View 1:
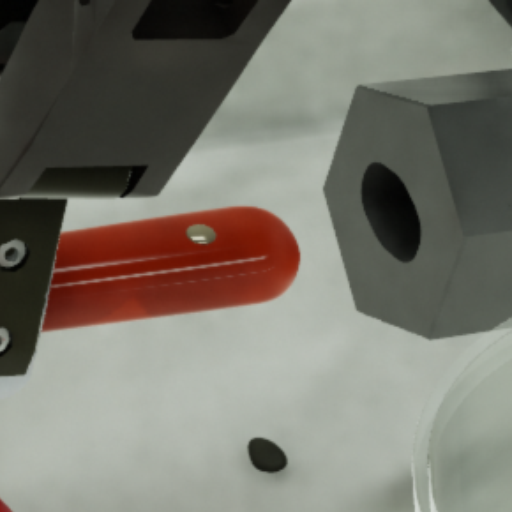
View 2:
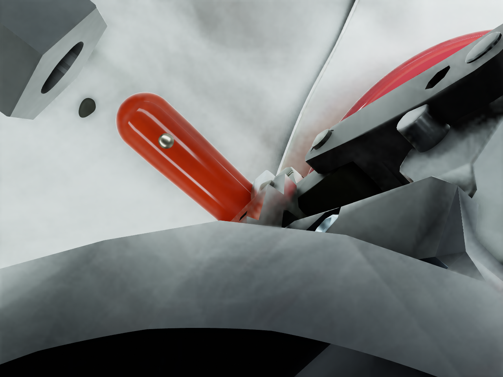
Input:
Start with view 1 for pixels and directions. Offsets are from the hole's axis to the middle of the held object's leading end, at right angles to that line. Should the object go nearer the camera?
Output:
No
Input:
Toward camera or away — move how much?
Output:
0.8 mm away from the camera.
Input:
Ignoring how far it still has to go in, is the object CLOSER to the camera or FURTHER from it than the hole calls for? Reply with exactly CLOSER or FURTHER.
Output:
CLOSER
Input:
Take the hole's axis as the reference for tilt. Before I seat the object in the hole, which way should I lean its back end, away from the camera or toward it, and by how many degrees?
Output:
Toward the camera, by 7.0 degrees.
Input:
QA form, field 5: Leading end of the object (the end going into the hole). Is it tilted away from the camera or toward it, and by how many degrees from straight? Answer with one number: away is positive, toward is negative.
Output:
-7.0°
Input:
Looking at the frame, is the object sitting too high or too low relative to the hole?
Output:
Too low
